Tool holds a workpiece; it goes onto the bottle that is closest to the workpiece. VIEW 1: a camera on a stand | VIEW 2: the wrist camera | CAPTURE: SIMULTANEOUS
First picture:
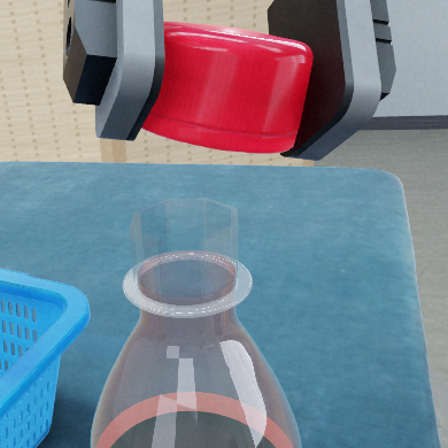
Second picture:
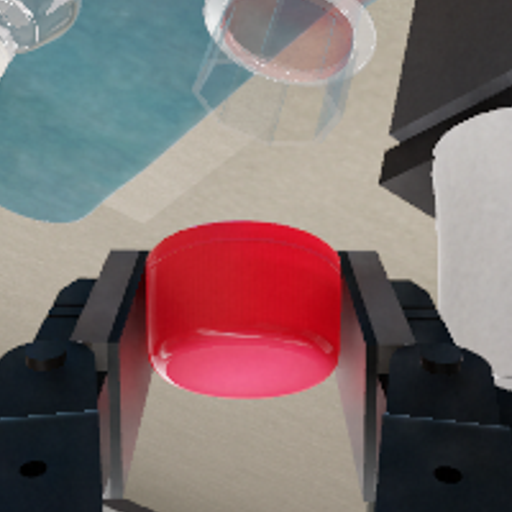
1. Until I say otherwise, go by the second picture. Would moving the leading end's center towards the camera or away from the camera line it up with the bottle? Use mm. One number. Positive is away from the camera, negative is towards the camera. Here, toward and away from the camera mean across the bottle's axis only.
-12.5
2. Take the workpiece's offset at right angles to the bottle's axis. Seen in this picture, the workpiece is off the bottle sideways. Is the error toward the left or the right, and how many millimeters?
Toward the right, 3.9 mm
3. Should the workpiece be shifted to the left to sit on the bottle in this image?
Yes
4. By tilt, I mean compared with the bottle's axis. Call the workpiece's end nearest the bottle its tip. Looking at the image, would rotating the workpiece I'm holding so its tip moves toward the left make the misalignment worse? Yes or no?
Yes
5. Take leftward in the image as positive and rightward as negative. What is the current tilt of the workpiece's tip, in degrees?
15°
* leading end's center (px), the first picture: (209, 130)
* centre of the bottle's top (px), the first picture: (183, 218)
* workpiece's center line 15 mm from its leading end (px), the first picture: (228, 48)
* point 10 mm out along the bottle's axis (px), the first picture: (182, 177)
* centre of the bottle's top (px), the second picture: (265, 103)
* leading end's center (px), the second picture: (243, 264)
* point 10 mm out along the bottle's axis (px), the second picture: (251, 152)
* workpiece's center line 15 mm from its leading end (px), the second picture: (243, 354)
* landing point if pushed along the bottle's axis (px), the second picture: (276, 147)
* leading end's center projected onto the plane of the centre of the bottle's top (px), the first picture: (210, 239)
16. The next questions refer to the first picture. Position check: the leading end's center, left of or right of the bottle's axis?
right
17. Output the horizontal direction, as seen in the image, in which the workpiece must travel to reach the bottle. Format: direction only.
left
